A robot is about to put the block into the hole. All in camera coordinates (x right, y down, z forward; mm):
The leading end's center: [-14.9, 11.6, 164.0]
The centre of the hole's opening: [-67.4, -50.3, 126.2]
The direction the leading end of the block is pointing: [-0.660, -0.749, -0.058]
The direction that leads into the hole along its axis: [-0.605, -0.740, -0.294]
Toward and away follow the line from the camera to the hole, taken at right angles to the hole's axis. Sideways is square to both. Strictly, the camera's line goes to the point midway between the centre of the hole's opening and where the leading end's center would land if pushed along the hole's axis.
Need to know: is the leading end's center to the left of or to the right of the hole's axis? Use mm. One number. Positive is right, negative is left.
3
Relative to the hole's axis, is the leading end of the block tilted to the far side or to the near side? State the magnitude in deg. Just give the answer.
Far side, 14°
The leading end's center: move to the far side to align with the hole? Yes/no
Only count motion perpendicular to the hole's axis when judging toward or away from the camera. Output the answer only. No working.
No
